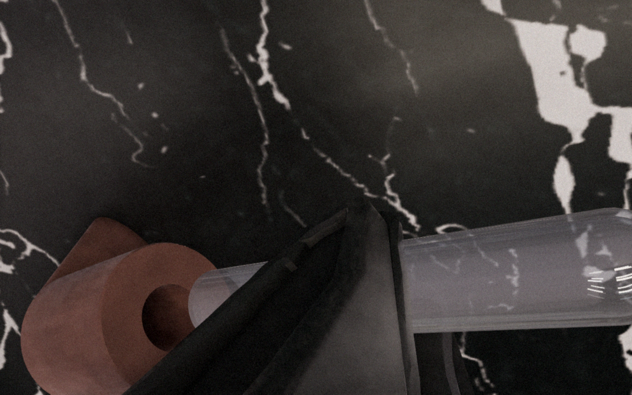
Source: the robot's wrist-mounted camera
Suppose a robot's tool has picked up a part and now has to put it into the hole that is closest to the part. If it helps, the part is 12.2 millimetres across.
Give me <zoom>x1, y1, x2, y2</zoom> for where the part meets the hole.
<zoom>60, 175, 280, 395</zoom>
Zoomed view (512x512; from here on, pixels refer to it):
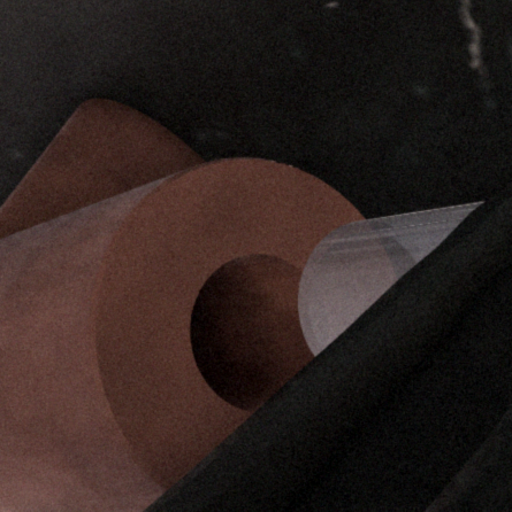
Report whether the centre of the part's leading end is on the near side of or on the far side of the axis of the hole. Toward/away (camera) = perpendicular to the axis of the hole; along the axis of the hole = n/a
Near side
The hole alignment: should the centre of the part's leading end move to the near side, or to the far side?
Far side
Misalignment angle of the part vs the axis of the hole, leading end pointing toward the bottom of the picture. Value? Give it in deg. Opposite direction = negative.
-3.8
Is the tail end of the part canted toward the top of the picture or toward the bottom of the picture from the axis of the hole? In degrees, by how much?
Down, 3.8°
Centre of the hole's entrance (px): (261, 332)
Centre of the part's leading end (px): (369, 302)
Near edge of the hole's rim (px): (191, 347)
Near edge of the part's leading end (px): (299, 317)
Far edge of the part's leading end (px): (435, 288)
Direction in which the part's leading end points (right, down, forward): [-0.66, 0.16, 0.74]
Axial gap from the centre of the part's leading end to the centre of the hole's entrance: 1.90 cm
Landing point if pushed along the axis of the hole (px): (240, 330)
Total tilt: 3.9°
